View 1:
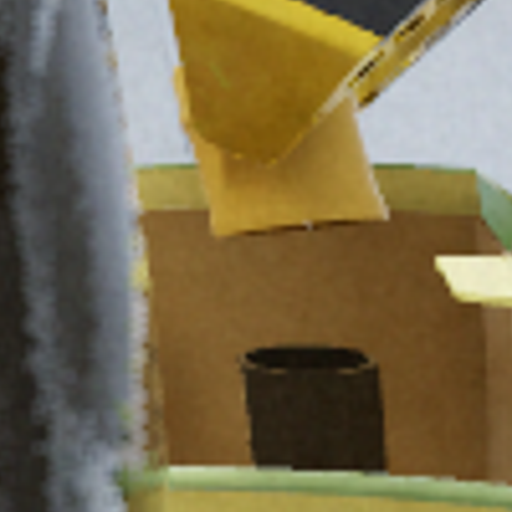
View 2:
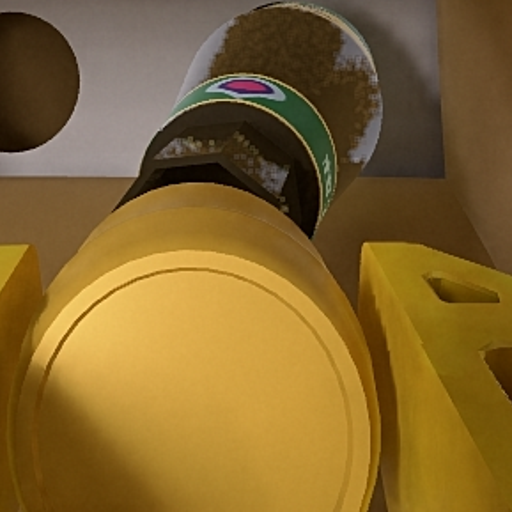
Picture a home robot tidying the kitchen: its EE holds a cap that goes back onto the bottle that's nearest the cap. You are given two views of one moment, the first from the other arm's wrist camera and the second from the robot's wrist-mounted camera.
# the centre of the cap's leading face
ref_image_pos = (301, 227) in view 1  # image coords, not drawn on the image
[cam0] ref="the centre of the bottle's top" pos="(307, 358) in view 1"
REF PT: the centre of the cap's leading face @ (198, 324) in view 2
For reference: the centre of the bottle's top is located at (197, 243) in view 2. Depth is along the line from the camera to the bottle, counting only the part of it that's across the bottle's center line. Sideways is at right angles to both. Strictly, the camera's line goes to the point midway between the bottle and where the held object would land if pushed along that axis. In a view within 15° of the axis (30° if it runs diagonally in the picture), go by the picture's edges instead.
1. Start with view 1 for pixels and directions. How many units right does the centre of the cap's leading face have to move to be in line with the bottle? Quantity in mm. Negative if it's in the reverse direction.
-2.3
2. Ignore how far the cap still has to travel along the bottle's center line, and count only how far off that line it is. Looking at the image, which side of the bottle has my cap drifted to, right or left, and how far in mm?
Right, 2.3 mm
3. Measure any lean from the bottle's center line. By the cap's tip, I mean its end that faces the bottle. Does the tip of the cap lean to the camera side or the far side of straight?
It leans to the camera side, by 10°.
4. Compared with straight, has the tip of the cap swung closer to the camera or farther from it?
closer
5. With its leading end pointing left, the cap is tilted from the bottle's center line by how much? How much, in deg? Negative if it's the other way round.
-6
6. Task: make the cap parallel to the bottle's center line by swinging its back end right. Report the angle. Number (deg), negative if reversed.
+6
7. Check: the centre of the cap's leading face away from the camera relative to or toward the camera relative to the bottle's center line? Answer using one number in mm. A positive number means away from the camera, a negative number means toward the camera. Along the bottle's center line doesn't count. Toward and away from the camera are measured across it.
+4.7
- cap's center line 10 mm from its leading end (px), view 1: (287, 176)
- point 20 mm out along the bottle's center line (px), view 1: (293, 257)
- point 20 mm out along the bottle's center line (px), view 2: (168, 289)
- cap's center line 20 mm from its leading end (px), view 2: (195, 379)
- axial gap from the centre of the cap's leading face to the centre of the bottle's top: 25.3 mm
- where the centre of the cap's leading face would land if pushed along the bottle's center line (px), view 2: (228, 259)
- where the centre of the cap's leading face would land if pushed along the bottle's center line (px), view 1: (318, 353)
